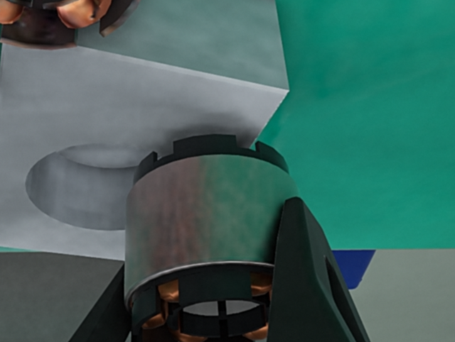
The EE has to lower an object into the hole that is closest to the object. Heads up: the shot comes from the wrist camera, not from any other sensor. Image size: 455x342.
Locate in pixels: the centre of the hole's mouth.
x=107, y=191
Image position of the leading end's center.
x=210, y=181
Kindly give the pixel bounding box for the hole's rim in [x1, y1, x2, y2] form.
[25, 143, 186, 230]
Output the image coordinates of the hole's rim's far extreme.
x=112, y=230
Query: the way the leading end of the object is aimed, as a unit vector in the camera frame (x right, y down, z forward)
[-0.05, -0.85, 0.53]
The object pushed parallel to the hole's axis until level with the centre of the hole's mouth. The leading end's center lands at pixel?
x=209, y=152
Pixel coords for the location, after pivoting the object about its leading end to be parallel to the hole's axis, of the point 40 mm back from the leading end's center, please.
x=220, y=327
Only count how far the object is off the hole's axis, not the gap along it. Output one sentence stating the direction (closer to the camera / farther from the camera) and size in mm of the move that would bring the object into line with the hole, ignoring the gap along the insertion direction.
Move it 18.8 mm farther from the camera.
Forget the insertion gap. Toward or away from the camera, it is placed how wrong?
Too much toward the camera
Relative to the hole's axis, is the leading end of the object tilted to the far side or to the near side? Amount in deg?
Near side, 1 degree
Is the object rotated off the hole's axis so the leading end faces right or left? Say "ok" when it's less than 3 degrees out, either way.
ok
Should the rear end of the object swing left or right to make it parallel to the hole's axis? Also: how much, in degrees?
0 degrees
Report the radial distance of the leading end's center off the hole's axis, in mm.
34.3 mm
